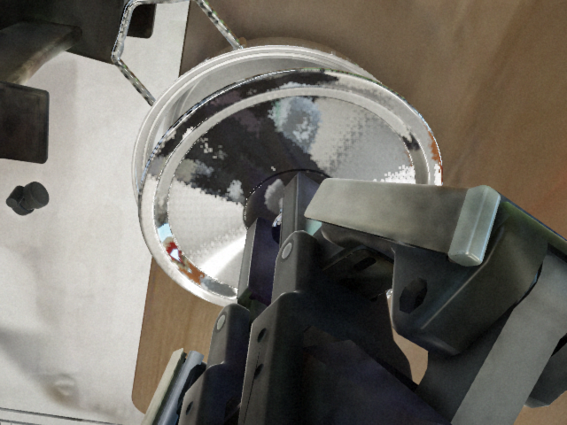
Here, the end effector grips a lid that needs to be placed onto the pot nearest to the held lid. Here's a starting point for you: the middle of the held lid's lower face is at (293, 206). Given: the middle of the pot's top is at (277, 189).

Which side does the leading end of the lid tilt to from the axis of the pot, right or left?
Left
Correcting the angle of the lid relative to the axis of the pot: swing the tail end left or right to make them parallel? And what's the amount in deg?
9° left
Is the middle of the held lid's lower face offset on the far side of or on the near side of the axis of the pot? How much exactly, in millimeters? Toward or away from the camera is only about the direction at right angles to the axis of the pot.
0 mm
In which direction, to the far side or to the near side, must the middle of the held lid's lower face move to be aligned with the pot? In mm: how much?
0 mm
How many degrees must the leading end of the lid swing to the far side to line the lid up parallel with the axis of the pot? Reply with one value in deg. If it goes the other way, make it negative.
5
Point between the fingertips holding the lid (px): (296, 216)
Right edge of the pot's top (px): (424, 189)
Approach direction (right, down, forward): [0.00, -0.56, 0.83]
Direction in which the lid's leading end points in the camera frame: [-0.15, -0.63, 0.76]
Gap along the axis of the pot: 11 mm
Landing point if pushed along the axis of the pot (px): (293, 189)
